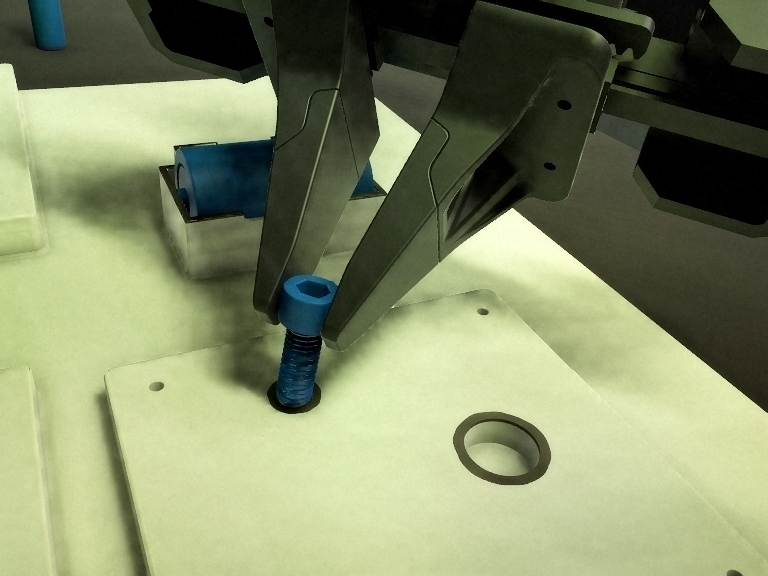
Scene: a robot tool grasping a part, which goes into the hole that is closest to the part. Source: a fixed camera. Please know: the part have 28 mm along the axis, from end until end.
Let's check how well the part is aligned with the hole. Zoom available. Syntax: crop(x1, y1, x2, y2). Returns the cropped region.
crop(180, 260, 360, 440)
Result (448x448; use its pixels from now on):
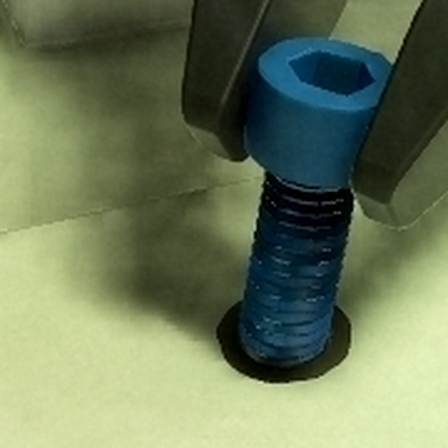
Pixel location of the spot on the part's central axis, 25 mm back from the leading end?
(326, 103)
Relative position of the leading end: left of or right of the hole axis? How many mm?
left, 0.3 mm
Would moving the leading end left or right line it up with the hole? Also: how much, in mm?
right, 0.3 mm
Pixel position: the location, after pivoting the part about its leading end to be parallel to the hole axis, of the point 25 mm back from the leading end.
(287, 119)
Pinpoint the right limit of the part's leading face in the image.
(326, 342)
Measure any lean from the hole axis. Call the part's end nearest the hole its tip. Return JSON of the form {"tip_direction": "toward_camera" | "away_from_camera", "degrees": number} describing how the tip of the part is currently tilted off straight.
{"tip_direction": "toward_camera", "degrees": 7}
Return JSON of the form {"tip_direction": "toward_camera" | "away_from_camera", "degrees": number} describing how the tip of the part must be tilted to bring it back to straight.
{"tip_direction": "away_from_camera", "degrees": 7}
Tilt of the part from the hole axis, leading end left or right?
left
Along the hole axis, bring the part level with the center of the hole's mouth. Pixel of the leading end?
(281, 353)
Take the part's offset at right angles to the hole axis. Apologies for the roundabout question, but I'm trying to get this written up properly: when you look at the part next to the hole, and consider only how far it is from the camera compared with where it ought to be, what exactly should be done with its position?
Move it farther from the camera
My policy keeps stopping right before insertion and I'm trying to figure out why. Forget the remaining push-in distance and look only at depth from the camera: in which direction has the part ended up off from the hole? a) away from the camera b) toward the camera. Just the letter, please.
b
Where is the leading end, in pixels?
(282, 337)
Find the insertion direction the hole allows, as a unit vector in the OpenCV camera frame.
[-0.09, 0.82, 0.56]
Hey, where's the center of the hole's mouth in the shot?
(285, 334)
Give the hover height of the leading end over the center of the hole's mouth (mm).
2.0 mm
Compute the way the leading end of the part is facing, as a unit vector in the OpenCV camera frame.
[-0.21, 0.87, 0.44]
